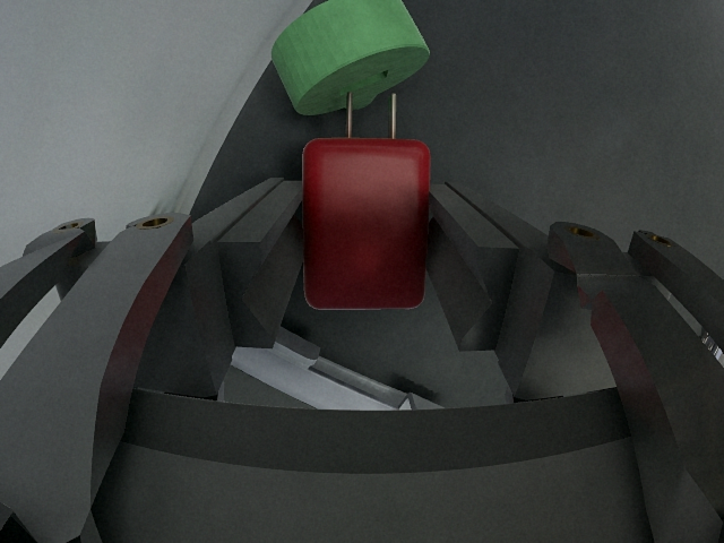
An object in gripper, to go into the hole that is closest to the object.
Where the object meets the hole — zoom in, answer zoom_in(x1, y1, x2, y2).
zoom_in(300, 50, 550, 300)
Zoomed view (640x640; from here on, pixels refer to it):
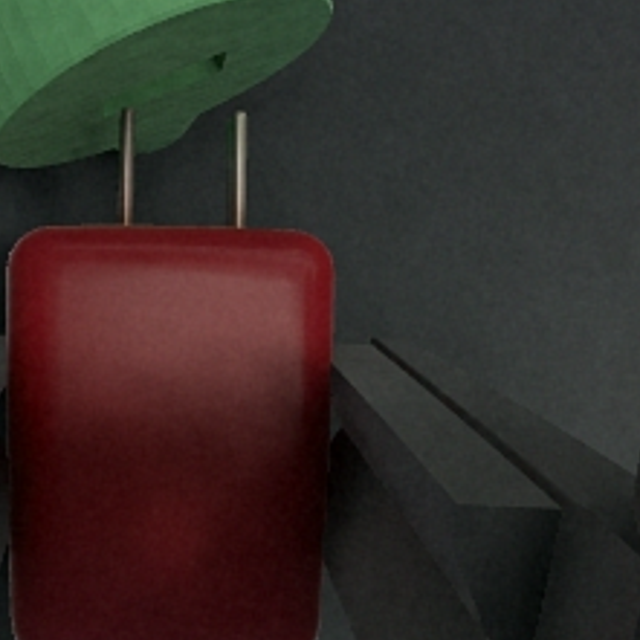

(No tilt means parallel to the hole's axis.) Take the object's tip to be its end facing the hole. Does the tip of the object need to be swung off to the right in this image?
No.

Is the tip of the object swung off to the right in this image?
Yes.

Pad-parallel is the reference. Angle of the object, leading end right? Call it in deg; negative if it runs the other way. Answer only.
-1

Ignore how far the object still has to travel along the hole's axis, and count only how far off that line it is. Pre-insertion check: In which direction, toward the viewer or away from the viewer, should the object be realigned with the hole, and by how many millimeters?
Away from the viewer, 2.3 mm

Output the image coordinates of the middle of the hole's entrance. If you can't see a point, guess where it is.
[163, 84]

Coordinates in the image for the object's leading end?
[182, 113]

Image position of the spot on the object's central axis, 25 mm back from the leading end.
[180, 323]

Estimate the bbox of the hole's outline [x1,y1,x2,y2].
[101, 51, 227, 118]

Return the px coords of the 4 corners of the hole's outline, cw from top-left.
[101, 100], [227, 51], [221, 71], [103, 118]

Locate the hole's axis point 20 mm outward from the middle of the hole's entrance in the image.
[233, 232]

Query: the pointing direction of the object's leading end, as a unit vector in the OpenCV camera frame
[0.01, -0.97, -0.26]

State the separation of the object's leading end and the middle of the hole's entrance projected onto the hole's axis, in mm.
4.8

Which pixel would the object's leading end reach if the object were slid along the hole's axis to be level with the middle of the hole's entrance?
[165, 78]
